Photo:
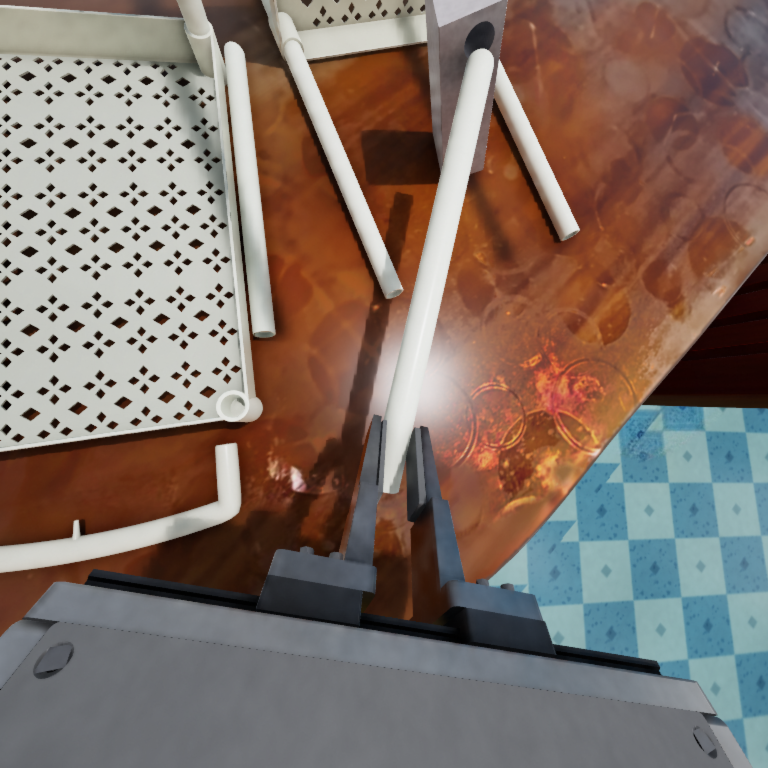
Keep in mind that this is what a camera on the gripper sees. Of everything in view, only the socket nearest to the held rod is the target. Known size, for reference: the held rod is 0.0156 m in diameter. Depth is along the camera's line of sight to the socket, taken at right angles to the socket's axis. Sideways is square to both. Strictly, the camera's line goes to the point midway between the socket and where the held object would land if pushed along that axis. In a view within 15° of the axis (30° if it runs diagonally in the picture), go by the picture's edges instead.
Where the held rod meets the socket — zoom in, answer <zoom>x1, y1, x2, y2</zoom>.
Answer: <zoom>410, 30, 580, 200</zoom>
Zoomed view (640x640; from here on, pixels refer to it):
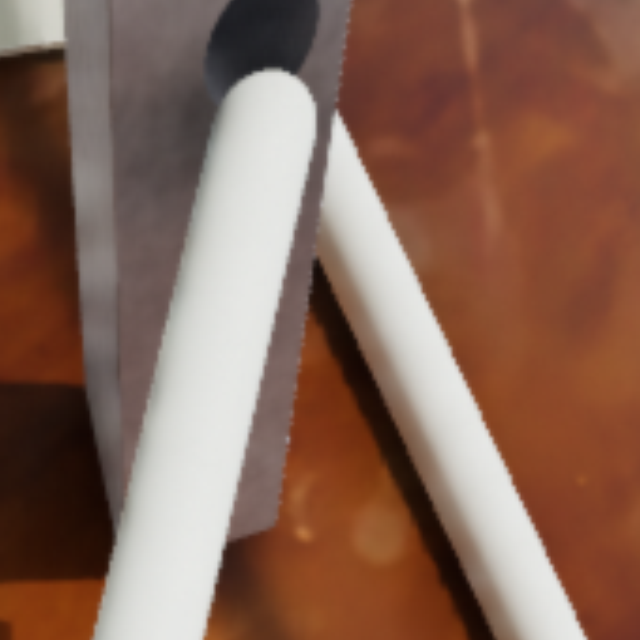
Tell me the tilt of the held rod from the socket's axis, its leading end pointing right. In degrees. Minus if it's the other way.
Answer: 20
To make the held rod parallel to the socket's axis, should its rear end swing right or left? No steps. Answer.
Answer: right
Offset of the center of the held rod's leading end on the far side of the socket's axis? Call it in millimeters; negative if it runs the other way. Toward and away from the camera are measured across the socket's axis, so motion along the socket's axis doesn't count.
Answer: 3.9
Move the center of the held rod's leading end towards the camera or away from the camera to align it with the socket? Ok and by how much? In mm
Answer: 3.9 mm towards
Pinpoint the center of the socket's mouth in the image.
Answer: (260, 43)
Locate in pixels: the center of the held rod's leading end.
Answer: (263, 132)
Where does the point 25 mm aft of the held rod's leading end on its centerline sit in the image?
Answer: (230, 276)
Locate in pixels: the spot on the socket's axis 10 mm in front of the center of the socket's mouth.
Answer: (273, 99)
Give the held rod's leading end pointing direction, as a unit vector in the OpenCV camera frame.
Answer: [0.23, -0.97, 0.09]
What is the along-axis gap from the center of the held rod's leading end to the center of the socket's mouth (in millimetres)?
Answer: 9.3
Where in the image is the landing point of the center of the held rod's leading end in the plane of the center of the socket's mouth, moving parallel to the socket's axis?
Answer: (251, 81)
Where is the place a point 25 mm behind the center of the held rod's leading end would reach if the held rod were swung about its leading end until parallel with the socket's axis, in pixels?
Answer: (295, 273)
